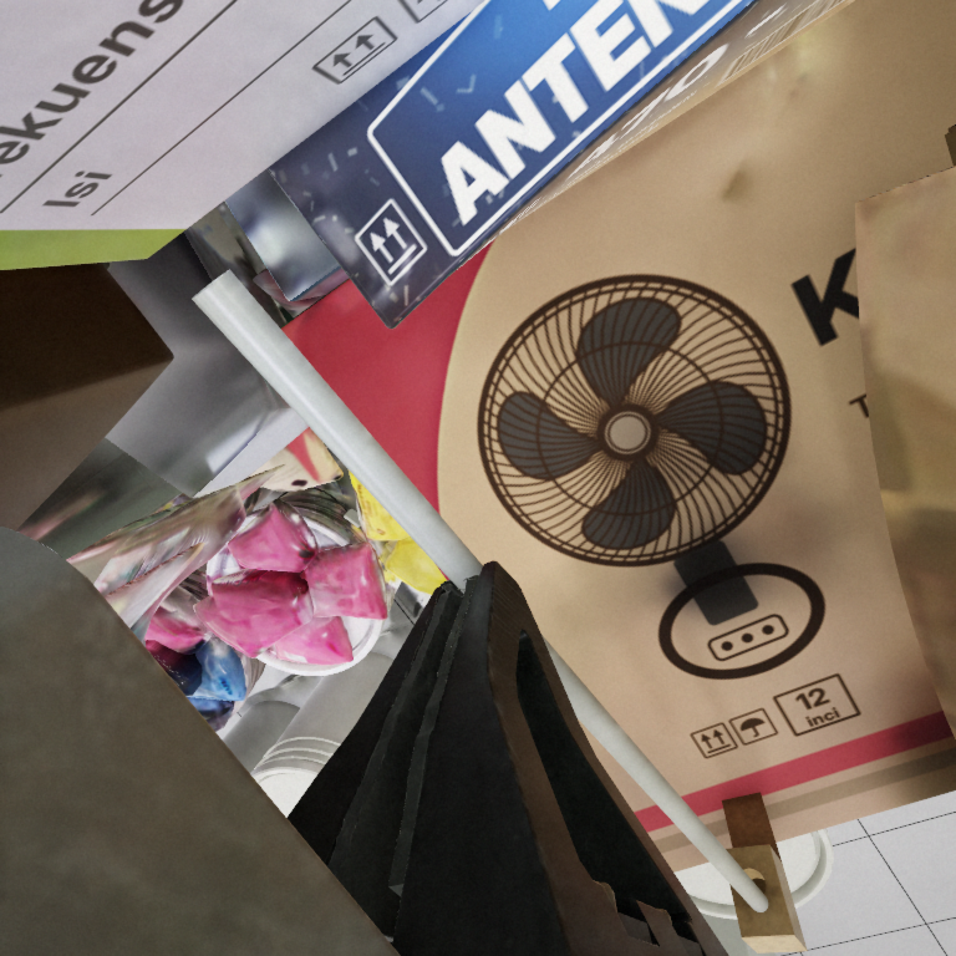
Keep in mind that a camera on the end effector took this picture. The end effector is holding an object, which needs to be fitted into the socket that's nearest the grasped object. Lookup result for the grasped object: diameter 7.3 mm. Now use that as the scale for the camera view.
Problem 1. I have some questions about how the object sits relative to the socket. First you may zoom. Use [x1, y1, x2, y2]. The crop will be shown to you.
[690, 826, 820, 956]
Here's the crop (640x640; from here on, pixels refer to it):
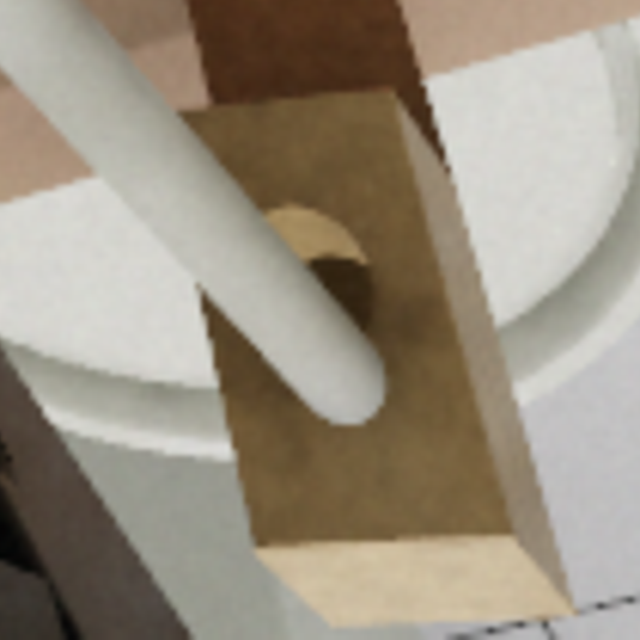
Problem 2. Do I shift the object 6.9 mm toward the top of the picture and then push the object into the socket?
No. Tilt the object's tail end 2° to the right and 3° toward the bottom of the picture, pivoting on its leading end. Then make that move, and guide it straight in.
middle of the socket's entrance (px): (305, 280)
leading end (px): (338, 372)
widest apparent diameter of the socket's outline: 159 px
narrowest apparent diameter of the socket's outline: 126 px
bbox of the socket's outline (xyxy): [238, 206, 374, 357]
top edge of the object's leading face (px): (323, 320)
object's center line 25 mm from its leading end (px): (250, 271)
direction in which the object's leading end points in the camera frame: [0.52, 0.68, 0.51]
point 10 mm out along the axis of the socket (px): (279, 248)
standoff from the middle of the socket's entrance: 1.4 mm
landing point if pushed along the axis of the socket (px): (342, 376)
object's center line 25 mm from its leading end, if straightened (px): (269, 291)
